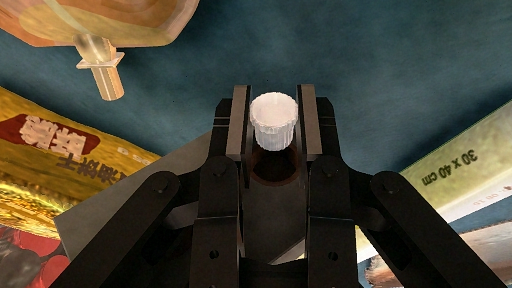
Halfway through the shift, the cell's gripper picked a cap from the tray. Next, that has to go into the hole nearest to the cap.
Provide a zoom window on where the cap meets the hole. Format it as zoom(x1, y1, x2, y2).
zoom(210, 90, 330, 210)
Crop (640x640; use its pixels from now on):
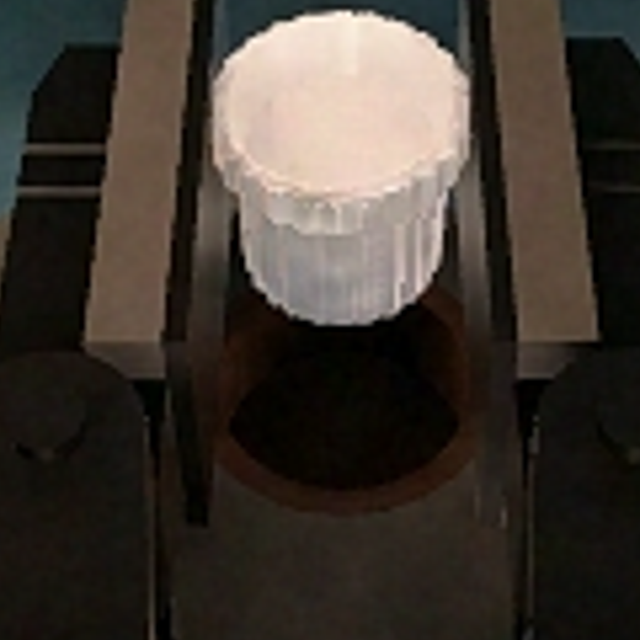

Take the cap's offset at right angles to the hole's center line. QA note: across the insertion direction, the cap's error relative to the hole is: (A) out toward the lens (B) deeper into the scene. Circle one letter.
B

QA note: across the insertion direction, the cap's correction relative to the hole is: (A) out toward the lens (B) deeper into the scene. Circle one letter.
A
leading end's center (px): (342, 251)
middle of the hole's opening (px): (342, 381)
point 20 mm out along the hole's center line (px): (340, 229)
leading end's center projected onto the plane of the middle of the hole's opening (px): (343, 333)
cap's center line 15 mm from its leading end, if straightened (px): (340, 124)
